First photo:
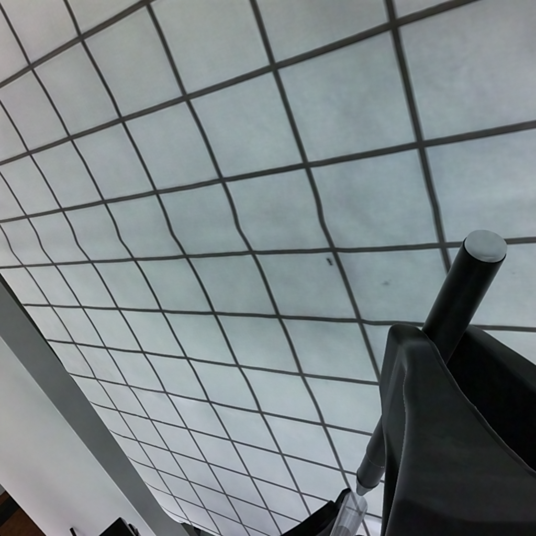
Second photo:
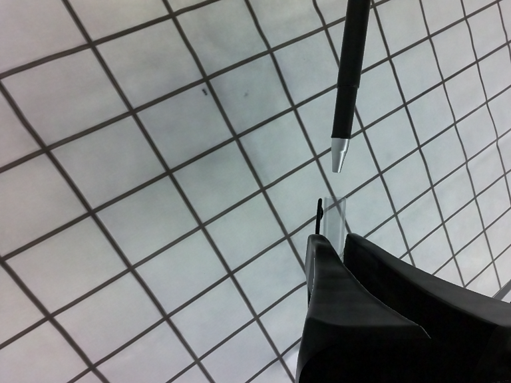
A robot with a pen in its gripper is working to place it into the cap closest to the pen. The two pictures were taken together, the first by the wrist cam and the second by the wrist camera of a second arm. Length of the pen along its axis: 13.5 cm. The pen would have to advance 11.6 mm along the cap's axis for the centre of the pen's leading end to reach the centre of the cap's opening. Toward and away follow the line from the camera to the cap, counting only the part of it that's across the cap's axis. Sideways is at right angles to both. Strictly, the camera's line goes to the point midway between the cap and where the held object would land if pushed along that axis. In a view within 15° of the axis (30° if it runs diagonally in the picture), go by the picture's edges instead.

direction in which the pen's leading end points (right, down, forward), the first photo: [-0.04, 0.68, 0.73]
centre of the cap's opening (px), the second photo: [335, 197]
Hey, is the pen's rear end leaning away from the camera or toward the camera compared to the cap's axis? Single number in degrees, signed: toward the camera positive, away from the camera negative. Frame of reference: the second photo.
4
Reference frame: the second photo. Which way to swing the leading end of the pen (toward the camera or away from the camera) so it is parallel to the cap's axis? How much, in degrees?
4 deg toward
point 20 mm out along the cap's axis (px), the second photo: [337, 154]
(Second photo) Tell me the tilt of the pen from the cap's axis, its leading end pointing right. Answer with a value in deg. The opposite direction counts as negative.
-5
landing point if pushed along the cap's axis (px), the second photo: [335, 197]
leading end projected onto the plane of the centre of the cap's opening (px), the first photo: [354, 504]
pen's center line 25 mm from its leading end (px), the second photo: [343, 116]
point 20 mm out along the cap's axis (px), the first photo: [365, 481]
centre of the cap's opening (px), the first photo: [355, 504]
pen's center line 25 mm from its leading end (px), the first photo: [373, 466]
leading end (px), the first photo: [360, 491]
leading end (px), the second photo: [336, 172]
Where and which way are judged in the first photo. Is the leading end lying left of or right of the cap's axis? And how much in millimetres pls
0.2 mm left
